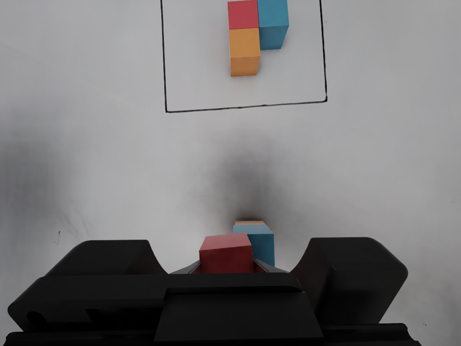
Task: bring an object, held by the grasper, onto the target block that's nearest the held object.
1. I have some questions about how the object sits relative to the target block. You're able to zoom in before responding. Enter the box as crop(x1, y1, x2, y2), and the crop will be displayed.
crop(150, 160, 320, 330)
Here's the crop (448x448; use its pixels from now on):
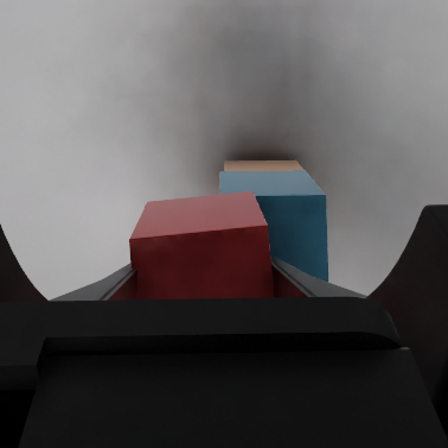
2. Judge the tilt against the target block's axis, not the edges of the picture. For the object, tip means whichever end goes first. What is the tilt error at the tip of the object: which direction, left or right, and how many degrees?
Left, 2°
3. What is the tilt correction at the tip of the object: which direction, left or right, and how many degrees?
Right, 2°
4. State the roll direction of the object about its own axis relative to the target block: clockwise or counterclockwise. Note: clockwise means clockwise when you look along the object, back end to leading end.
counterclockwise
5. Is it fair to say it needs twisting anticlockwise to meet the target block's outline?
No
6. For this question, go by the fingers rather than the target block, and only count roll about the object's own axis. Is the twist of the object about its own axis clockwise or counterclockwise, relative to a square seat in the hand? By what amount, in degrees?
counterclockwise, 5 degrees
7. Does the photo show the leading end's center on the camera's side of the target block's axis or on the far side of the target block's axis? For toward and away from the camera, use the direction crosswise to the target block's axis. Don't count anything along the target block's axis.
camera's side
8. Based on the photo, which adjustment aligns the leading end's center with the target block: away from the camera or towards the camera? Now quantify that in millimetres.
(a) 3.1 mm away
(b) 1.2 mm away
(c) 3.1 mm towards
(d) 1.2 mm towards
a
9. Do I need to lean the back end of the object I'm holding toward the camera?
No.
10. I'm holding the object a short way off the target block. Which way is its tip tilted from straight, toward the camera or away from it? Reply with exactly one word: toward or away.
away
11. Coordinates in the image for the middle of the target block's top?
(274, 250)
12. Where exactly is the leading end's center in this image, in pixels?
(204, 251)
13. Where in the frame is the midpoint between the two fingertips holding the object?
(202, 267)
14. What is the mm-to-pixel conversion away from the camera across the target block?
2.8
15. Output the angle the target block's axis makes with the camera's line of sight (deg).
23 degrees
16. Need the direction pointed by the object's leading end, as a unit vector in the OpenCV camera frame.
[-0.02, 0.10, 0.99]
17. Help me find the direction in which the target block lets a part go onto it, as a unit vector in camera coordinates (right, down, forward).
[0.01, 0.07, 1.00]
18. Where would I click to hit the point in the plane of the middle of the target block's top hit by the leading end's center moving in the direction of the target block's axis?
(205, 249)
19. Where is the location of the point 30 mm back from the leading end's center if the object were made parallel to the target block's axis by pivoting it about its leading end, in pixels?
(202, 293)
